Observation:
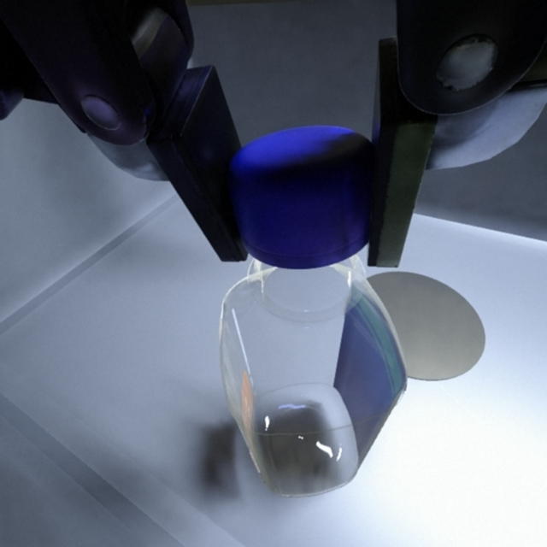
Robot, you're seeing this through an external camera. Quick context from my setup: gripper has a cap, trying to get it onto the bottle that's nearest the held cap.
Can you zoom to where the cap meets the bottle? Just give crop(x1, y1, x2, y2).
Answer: crop(150, 100, 450, 400)
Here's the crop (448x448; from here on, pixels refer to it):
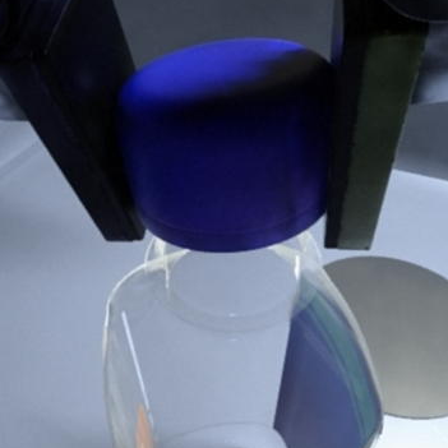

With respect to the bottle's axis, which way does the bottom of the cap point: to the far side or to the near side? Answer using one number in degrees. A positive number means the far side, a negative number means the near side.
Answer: -4.3

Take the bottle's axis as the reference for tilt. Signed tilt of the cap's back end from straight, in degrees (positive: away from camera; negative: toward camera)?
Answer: +4.3°

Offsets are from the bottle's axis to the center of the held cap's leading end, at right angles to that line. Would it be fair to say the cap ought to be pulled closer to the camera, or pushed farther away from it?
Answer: pushed

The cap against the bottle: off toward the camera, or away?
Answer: toward the camera

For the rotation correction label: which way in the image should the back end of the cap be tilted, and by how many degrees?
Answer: Right, 5.1°

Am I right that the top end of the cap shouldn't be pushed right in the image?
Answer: No
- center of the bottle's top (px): (232, 250)
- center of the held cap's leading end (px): (232, 192)
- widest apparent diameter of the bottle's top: 164 px
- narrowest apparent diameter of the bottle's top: 114 px
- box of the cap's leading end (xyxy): [137, 145, 333, 255]
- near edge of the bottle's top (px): (231, 315)
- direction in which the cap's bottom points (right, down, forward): [0.15, 0.75, 0.65]
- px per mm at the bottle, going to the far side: 3.8
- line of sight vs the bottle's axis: 45.5 degrees
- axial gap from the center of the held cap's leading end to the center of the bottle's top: 14.6 mm
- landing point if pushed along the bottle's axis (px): (231, 256)
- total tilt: 6.6 degrees
